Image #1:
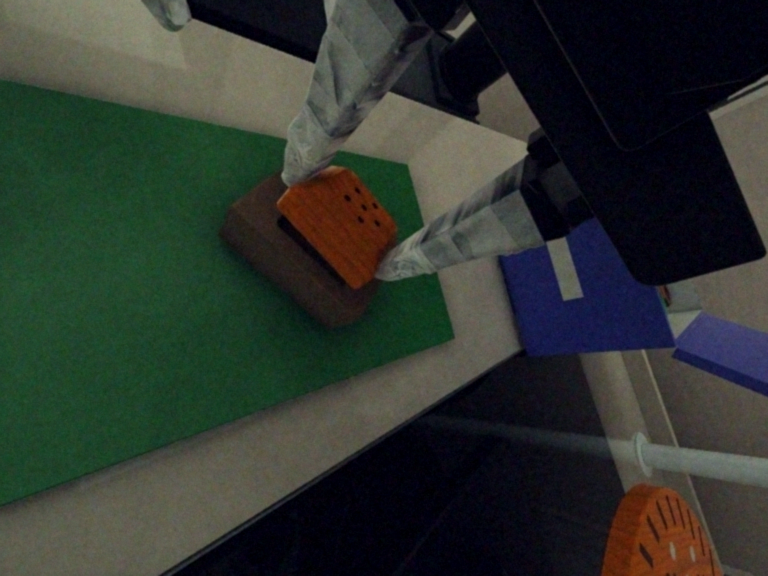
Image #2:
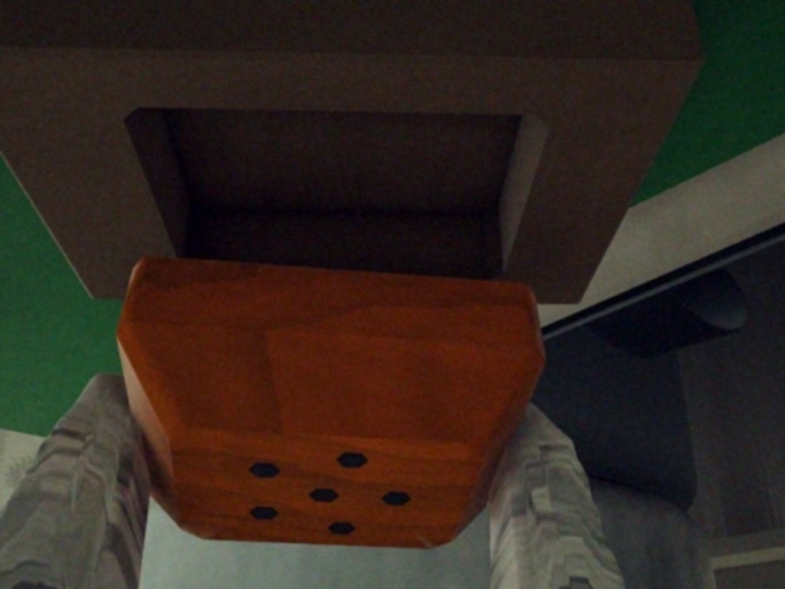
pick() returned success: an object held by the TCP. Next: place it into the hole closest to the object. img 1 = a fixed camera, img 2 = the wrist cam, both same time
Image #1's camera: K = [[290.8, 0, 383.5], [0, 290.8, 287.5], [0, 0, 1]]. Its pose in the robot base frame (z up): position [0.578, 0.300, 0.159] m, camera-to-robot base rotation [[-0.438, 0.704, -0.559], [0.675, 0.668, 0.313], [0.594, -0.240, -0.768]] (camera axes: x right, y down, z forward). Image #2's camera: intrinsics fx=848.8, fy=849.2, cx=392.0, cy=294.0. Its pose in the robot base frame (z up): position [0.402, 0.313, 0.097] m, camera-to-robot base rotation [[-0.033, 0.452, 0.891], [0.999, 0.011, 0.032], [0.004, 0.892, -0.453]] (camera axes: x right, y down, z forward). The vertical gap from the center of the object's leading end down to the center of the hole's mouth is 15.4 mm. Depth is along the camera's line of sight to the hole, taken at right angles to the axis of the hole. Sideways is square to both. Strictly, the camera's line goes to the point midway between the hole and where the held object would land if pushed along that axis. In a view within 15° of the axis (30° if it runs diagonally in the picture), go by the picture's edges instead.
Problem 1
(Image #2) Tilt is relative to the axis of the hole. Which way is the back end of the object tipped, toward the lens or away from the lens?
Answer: Toward the lens

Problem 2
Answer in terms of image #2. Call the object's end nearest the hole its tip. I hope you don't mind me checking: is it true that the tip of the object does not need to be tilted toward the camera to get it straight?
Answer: No

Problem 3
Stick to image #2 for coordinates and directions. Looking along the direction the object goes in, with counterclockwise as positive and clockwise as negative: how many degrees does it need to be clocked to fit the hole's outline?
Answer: 5°

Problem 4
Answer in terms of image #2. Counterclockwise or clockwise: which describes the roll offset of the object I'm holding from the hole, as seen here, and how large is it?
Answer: Clockwise, 5°.

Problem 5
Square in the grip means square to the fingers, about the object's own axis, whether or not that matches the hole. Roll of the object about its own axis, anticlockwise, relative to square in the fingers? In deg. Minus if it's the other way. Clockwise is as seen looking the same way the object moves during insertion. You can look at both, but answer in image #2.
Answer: -1

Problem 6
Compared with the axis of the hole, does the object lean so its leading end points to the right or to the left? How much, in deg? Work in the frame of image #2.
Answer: right, 1 degree

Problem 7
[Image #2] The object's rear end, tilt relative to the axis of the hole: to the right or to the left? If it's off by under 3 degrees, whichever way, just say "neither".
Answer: neither

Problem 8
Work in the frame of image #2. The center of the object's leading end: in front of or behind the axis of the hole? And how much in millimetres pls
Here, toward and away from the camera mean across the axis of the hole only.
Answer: behind, 10 mm

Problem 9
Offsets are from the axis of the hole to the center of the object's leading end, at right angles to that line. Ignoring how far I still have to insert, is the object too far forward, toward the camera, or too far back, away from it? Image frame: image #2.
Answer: It's too far back.

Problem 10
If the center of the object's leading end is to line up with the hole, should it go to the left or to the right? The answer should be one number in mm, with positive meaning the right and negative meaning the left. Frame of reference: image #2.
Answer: +1

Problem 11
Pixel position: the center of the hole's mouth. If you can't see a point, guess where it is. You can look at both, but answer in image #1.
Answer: (333, 234)

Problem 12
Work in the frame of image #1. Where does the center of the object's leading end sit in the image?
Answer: (335, 233)

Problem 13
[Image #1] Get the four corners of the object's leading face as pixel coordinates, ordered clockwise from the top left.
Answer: (273, 207), (320, 181), (381, 251), (352, 291)

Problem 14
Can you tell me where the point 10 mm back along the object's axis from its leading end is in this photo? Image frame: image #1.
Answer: (349, 220)

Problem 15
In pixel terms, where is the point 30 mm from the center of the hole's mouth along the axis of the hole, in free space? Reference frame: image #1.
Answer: (367, 206)

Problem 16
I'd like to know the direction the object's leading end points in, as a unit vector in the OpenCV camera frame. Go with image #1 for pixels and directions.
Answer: [-0.69, 0.42, 0.59]

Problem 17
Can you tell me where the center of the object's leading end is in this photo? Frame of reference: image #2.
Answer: (330, 358)

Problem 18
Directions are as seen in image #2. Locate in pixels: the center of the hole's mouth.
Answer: (341, 208)

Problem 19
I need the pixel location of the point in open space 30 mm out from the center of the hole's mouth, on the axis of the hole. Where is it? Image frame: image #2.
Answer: (334, 447)

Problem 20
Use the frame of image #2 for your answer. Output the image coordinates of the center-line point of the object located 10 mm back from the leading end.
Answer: (327, 425)

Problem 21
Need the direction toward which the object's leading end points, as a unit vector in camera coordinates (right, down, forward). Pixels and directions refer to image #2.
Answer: [-0.01, -0.74, 0.67]

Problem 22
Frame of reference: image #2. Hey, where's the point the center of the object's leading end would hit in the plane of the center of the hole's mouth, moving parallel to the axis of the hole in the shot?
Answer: (333, 250)

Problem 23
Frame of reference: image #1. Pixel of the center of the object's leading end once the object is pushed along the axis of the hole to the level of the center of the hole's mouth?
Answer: (320, 245)

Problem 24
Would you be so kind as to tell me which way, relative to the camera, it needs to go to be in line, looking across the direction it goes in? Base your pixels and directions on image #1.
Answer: Away from the camera

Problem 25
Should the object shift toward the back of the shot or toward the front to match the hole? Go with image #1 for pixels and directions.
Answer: Toward the back
